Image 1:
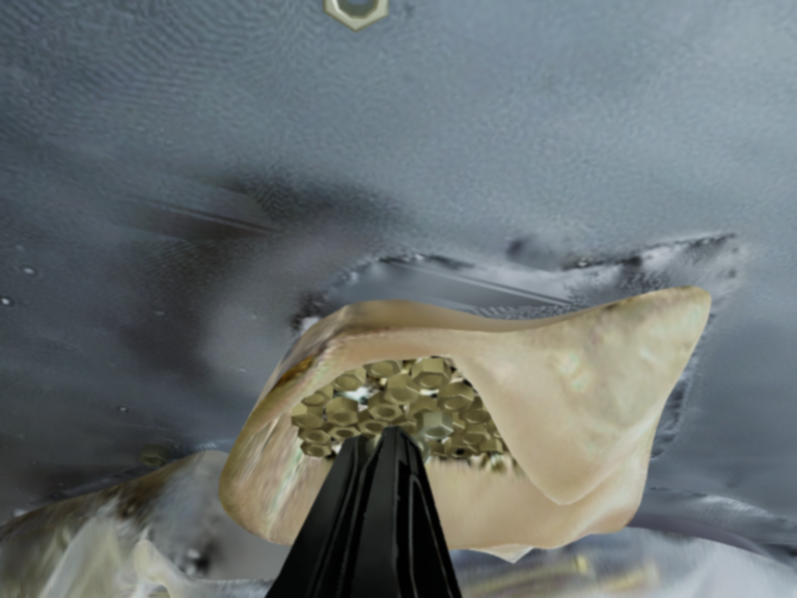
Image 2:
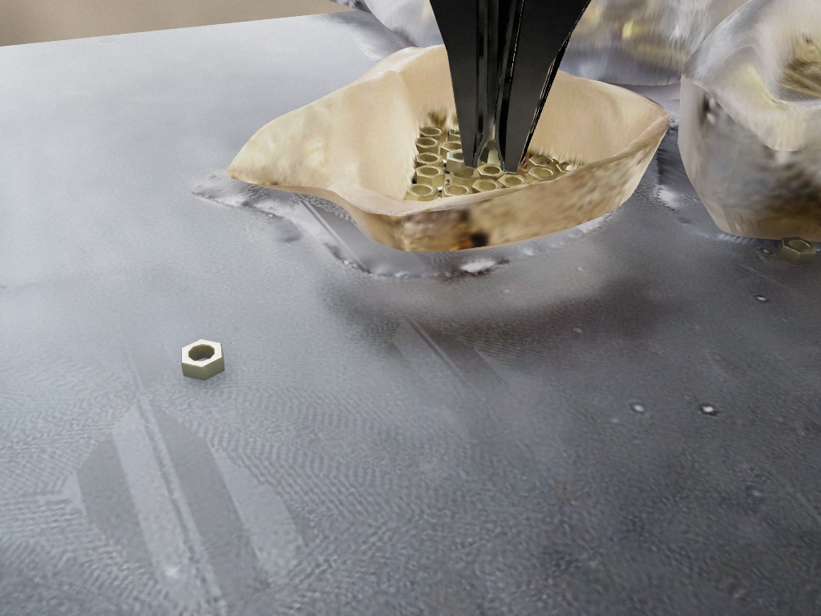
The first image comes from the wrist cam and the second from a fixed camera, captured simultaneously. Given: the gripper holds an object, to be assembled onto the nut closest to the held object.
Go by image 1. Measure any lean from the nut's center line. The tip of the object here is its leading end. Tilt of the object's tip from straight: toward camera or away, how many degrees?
Toward, 4°
